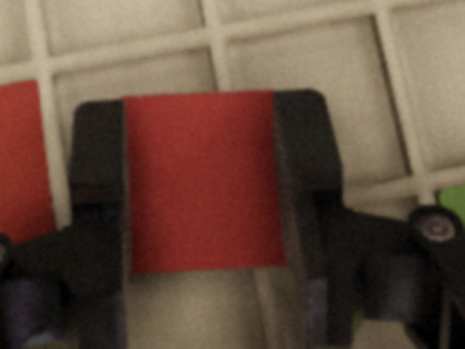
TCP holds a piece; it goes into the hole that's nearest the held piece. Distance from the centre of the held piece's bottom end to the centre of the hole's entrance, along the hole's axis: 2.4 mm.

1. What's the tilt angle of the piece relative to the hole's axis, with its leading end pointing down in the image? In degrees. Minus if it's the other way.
-3
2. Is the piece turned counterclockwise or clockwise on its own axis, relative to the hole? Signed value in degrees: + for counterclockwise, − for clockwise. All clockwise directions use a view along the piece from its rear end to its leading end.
-8
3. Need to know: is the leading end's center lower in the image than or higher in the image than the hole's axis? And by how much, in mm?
Lower, 4.8 mm
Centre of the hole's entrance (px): (146, 144)
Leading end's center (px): (201, 177)
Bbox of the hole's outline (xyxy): [50, 44, 243, 252]
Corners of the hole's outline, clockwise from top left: (50, 75), (210, 44), (243, 214), (77, 252)
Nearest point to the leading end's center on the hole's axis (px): (147, 145)
